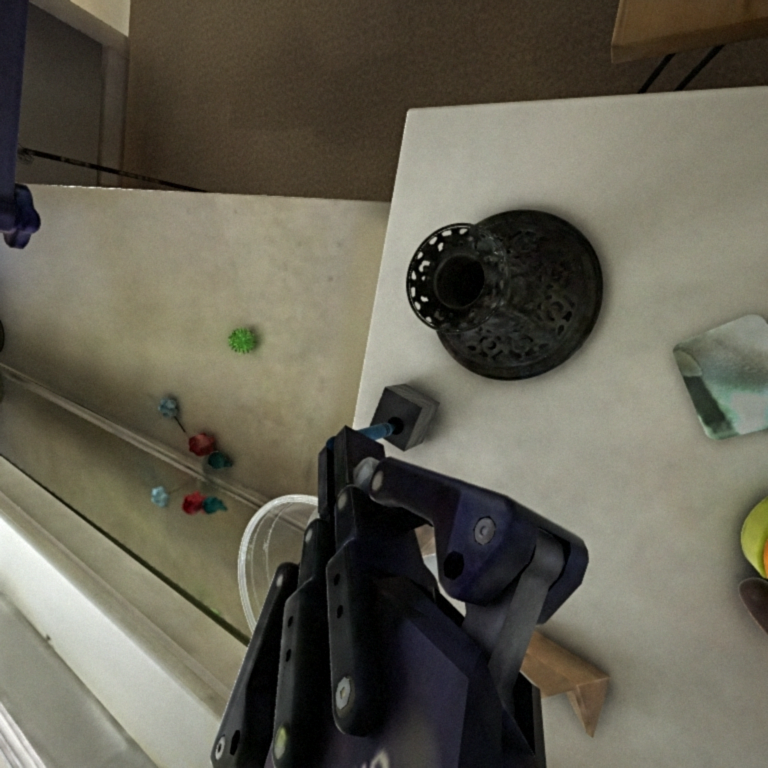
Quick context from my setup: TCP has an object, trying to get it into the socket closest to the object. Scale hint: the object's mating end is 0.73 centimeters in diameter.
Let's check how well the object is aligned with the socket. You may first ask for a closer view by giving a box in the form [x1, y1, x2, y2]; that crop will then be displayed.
[330, 370, 430, 470]
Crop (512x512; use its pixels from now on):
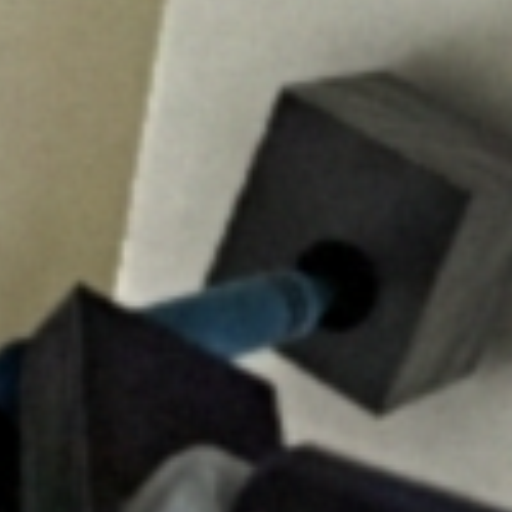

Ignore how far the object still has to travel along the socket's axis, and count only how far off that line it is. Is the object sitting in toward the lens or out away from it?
out

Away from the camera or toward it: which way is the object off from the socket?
away

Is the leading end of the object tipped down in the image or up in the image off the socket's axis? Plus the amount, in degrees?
down, 0.5°

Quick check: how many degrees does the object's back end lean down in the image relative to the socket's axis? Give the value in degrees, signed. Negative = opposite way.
-0.5

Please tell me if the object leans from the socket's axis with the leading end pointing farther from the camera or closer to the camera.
farther

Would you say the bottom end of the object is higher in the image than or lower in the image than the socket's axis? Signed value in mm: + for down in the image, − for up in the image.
0.4
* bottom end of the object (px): (321, 293)
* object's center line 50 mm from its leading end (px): (158, 344)
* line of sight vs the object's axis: 19.1°
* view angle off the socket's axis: 30.0°
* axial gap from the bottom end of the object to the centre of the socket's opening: 0.5 mm
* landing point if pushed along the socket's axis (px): (323, 292)
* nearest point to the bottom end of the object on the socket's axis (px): (332, 285)
